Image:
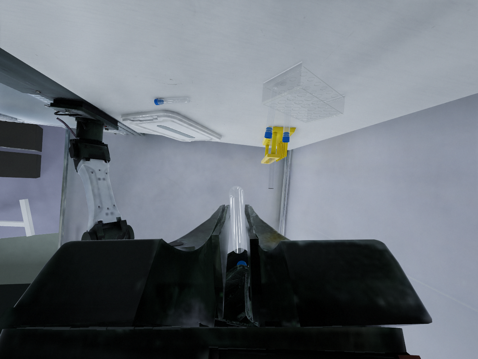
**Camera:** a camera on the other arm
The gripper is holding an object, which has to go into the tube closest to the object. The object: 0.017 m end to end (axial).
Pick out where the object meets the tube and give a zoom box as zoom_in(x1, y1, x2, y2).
zoom_in(180, 200, 280, 300)
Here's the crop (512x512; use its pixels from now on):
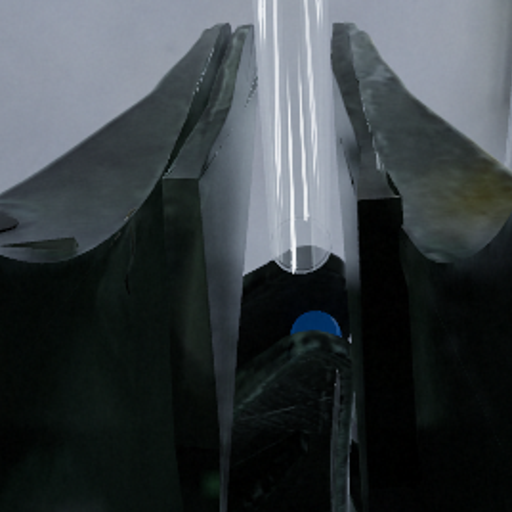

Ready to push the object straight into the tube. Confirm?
Not yet. Shift the object 0.2 cm left. Then push it straight in.
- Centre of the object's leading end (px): [315, 331]
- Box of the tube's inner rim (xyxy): [271, 218, 330, 271]
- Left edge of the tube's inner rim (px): [271, 245]
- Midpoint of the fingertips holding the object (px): [360, 314]
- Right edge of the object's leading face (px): [340, 330]
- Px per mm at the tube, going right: 5.1
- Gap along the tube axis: 3.3 cm
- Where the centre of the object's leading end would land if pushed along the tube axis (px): [313, 243]
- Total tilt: 0°
